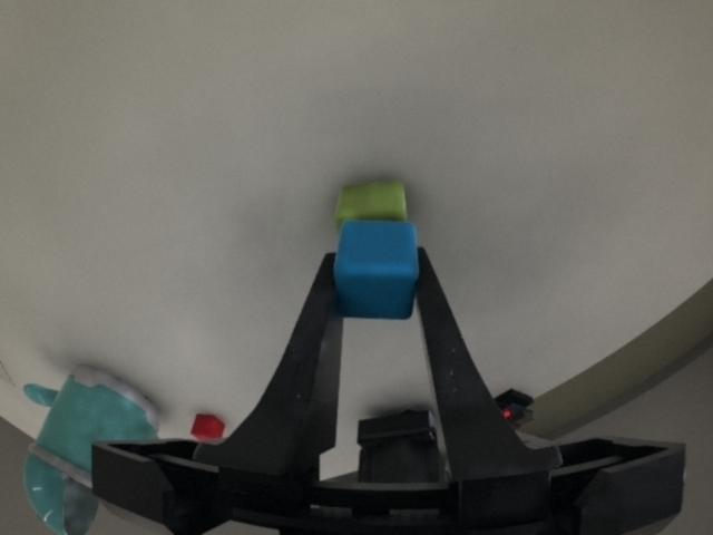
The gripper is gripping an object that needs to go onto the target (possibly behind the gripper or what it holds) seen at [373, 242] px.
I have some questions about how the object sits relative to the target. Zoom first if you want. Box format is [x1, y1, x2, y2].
[290, 170, 440, 320]
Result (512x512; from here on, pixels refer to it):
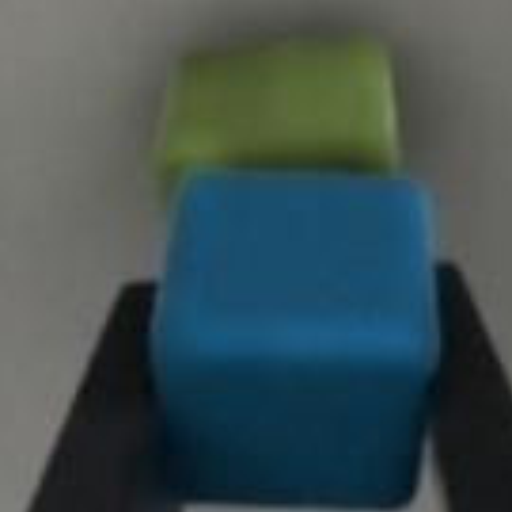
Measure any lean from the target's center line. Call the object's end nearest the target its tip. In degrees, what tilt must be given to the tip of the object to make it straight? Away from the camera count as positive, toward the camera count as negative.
+4°
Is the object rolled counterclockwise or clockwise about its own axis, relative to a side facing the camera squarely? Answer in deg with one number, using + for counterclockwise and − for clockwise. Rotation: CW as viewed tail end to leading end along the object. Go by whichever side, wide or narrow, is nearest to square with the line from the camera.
1
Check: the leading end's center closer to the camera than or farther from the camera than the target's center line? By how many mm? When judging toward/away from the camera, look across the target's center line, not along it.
farther, 0.4 mm
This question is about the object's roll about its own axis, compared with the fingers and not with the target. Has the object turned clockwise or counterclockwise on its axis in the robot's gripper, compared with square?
clockwise
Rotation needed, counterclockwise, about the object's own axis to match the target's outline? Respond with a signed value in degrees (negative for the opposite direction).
8
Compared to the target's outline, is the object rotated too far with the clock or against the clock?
with
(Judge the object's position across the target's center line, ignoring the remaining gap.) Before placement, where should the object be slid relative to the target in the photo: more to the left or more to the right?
It should be slid more to the left.
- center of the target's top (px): (284, 246)
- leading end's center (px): (300, 256)
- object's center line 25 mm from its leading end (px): (292, 427)
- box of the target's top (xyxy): [151, 140, 405, 338]
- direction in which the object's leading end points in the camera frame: [0.07, -0.70, 0.71]
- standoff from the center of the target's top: 1.2 mm
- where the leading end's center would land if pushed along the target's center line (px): (300, 249)
